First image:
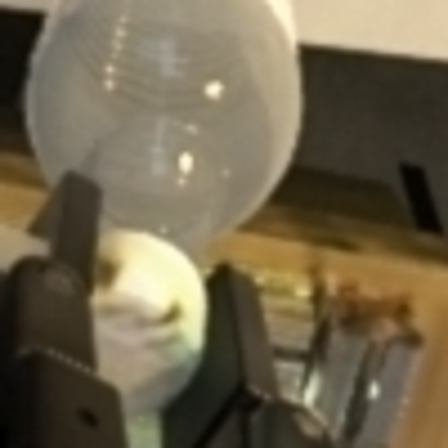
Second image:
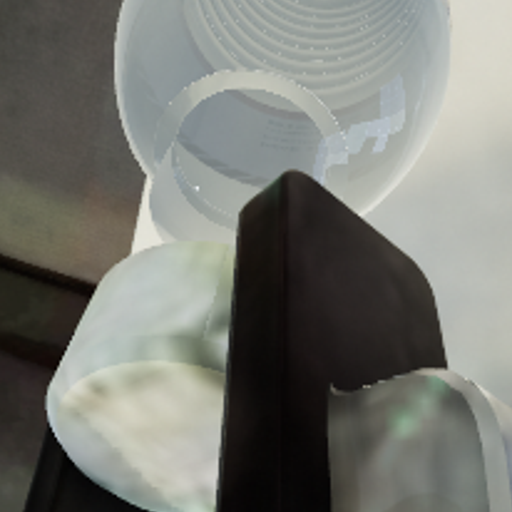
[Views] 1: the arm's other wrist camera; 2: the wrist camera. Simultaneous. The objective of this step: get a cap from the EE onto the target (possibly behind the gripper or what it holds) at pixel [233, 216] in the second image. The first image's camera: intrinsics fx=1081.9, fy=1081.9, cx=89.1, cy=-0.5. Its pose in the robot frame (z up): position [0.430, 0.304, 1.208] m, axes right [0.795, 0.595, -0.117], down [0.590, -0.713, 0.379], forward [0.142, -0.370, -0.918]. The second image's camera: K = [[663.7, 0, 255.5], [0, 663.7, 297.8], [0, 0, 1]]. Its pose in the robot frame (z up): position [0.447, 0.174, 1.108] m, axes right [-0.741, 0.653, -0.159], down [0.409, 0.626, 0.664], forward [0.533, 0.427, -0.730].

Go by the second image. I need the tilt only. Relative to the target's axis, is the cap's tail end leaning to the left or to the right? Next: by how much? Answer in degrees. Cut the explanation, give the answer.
right, 1 degree
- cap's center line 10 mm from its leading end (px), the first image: (116, 338)
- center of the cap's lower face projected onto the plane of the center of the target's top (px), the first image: (135, 212)
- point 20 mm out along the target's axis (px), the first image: (141, 290)
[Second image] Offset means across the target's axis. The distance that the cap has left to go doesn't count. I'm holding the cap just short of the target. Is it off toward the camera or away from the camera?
It's off toward the camera.
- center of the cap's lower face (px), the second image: (214, 342)
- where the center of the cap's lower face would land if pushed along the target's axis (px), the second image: (253, 206)
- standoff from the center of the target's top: 26.0 mm
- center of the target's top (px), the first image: (148, 224)
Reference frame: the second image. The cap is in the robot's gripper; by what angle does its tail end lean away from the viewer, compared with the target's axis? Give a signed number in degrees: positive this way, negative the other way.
-1
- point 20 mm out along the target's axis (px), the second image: (201, 316)
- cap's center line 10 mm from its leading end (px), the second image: (195, 417)
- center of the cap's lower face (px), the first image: (122, 299)
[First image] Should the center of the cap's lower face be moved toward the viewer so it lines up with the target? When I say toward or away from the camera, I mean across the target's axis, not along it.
no
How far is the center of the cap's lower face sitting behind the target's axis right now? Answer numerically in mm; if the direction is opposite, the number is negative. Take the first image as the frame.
-2.1
